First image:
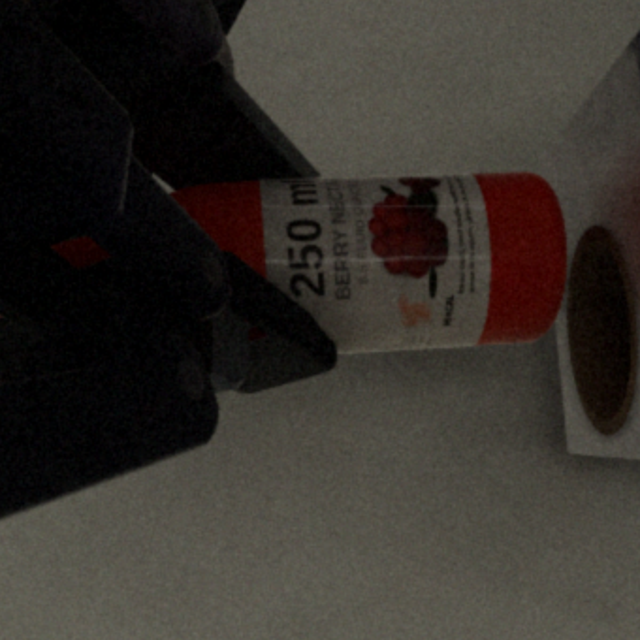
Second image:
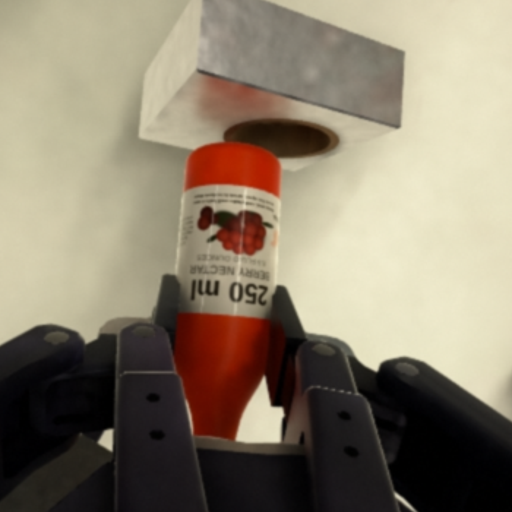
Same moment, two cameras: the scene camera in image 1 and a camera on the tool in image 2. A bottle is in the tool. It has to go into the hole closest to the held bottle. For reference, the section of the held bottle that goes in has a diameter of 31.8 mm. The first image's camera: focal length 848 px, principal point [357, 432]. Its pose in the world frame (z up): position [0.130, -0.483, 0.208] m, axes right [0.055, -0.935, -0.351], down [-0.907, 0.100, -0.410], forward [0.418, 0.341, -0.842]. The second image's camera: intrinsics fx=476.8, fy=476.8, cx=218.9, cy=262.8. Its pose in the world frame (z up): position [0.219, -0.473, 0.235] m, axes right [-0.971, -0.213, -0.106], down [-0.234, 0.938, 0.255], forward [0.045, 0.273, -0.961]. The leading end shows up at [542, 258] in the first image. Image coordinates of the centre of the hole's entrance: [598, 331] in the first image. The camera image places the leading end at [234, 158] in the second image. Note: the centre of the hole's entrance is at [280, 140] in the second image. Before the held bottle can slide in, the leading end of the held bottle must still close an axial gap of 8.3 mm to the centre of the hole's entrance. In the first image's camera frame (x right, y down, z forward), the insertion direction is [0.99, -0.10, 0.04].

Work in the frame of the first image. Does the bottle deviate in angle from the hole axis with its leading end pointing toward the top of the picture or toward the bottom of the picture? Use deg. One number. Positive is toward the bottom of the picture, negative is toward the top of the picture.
2
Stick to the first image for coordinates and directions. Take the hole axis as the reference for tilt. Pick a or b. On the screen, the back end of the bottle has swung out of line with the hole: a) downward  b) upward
b
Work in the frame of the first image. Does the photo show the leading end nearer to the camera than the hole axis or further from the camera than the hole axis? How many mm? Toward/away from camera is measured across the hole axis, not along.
further, 5.1 mm
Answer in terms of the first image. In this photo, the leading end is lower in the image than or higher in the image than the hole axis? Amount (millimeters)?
higher, 14.8 mm
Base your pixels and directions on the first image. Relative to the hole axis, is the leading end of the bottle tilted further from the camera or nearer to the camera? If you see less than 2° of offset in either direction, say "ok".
further
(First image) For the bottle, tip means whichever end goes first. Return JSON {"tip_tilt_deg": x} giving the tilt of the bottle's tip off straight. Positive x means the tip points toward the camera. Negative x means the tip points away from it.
{"tip_tilt_deg": -5}
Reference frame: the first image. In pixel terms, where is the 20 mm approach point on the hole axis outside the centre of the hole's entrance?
[492, 341]
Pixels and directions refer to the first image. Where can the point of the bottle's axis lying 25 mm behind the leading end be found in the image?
[414, 264]
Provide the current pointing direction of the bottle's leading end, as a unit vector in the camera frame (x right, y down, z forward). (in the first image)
[0.99, -0.07, 0.12]
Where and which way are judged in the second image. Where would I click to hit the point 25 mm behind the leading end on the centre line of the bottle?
[229, 231]
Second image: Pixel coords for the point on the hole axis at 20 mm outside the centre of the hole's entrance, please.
[276, 198]
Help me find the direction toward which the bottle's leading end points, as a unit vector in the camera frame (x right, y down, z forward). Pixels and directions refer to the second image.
[0.07, -0.98, 0.17]
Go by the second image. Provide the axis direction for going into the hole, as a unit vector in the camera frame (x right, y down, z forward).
[0.08, -0.99, 0.08]
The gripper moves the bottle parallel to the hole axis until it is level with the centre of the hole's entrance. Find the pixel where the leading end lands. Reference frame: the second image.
[236, 133]
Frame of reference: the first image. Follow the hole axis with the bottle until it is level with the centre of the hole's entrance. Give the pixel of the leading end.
[585, 254]
